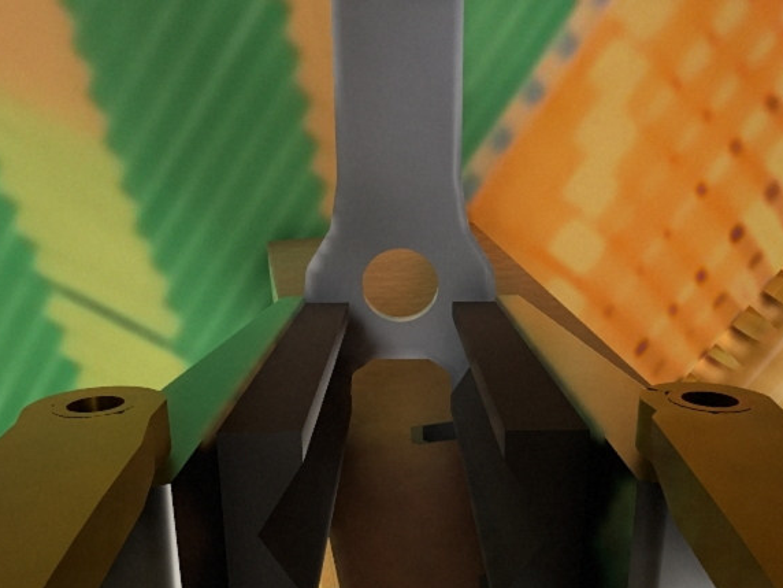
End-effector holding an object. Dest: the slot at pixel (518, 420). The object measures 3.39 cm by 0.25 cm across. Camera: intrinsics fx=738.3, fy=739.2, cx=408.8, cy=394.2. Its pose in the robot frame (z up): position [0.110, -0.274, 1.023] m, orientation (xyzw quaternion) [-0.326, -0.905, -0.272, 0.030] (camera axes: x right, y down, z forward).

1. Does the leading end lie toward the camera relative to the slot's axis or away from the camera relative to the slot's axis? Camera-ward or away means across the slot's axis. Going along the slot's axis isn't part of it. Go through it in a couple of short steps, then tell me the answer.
Leading end at (401, 406), slot at (518, 420)
Gap along the axis ≈ 0.9 mm
Pushed straight in, it lands at (401, 410)
Its miss has a component of 8.1 px away from the camera
Scale that way ≈ 2.76 px/mm
Offset = 8.1 / 2.76 = 2.9 mm
Final answer: Away
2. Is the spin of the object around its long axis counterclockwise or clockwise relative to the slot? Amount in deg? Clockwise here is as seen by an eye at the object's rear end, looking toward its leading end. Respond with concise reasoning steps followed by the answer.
Across its leading end, its midline runs from (326, 407) to (476, 406)
Matched to the slot, that would run from (326, 415) to (473, 398)
So it's rolled about 13° clockwise
Final answer: Clockwise, 13°
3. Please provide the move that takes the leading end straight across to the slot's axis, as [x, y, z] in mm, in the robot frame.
[-16.4, 11.4, 9.2]
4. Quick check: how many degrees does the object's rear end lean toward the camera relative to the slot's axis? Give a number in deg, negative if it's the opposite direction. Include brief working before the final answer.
Leading end at (401, 406)
50 mm back along its center line: (398, 128)
If it were straight, that would be at (392, 129)
The difference has a component of 1.2 px away from the camera
At about 1.26 px/mm, that's 1.2 / 1.26 = 1.0 mm
Its rear end leans asin(1.0 / 50) = 1° that way, so its leading end points toward the camera
Final answer: -1
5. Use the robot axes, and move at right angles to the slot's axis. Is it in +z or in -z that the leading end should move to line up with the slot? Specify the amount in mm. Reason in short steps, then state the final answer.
Move right ≈ 21.8 mm, along [-0.78, 0.55, 0.29]
Move away from the camera ≈ -2.9 mm, along [-0.24, 0.17, -0.96]
z: 21.8 × 0.29 + -2.9 × -0.96 = 9.1 mm
Final answer: +z, 9.1 mm
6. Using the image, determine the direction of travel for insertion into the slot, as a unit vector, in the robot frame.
[0.57, 0.82, 0.00]
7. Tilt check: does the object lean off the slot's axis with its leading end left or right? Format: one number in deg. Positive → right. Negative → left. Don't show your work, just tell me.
-1
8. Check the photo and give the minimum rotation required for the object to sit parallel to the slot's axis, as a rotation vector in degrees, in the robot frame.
[-1, 0, 1]
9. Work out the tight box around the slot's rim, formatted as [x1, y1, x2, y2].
[422, 402, 615, 440]
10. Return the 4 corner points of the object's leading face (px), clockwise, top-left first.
(328, 404), (476, 403), (478, 409), (327, 410)
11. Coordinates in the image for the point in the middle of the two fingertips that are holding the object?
(400, 359)
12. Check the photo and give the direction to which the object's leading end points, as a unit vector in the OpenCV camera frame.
[0.00, 0.88, 0.48]
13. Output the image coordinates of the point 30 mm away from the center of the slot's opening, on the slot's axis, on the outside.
(527, 264)
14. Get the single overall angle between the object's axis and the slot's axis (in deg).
1°
